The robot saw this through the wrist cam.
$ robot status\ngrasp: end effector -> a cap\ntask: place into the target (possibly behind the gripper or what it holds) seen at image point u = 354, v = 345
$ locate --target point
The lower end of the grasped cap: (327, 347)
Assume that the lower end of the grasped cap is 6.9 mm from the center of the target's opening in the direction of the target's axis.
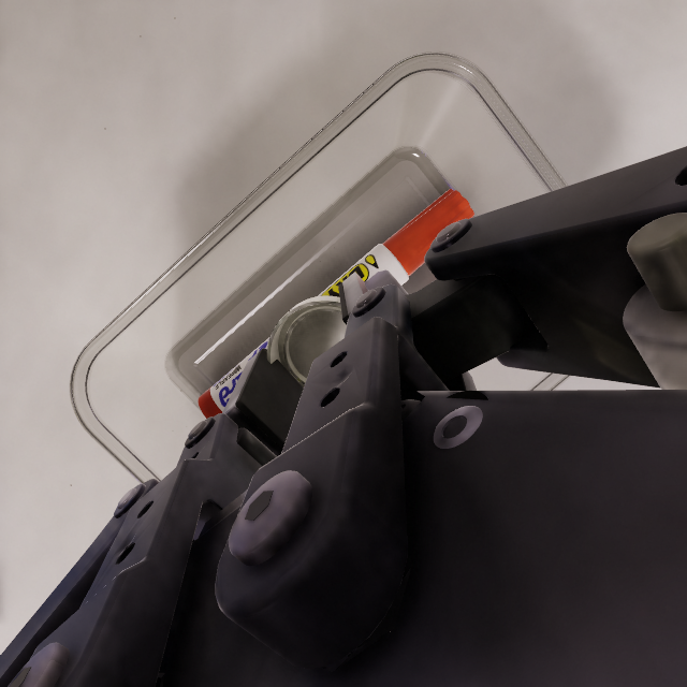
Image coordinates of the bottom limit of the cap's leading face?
(327, 396)

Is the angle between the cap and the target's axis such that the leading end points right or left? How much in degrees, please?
right, 4°

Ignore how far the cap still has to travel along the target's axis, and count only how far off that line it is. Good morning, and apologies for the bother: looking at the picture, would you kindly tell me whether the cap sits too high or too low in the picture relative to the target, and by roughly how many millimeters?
Too high, by 0.7 mm

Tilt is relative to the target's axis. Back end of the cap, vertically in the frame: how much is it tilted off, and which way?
7°, down

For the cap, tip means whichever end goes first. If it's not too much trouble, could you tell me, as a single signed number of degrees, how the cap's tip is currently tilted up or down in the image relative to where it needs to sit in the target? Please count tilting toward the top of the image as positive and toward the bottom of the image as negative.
+7°

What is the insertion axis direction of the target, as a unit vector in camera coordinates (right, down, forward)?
[-0.05, -0.15, 0.99]

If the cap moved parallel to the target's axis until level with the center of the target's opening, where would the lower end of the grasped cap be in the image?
(327, 343)

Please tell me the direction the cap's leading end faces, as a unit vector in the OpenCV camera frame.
[0.03, -0.27, 0.96]
